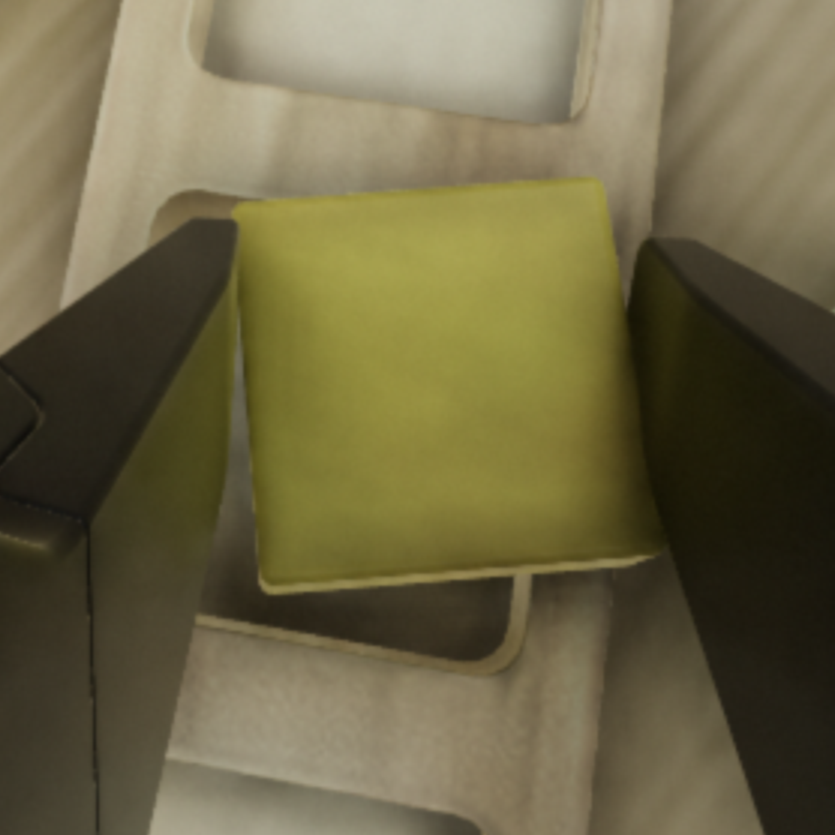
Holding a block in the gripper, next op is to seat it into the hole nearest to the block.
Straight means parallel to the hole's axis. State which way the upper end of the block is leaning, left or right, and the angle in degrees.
Right, 3 degrees
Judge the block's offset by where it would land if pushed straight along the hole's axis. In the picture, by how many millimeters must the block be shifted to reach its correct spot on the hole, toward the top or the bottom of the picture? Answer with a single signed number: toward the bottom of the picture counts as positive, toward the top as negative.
+1.7 mm
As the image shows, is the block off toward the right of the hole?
Yes
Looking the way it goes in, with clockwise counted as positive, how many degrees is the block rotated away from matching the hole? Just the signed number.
-14
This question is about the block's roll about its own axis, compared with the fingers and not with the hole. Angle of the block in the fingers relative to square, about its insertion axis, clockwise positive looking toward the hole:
-7°
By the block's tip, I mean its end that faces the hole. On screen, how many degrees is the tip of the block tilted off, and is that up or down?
6°, down
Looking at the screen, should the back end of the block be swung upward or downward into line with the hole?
downward
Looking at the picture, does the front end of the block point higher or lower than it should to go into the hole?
lower
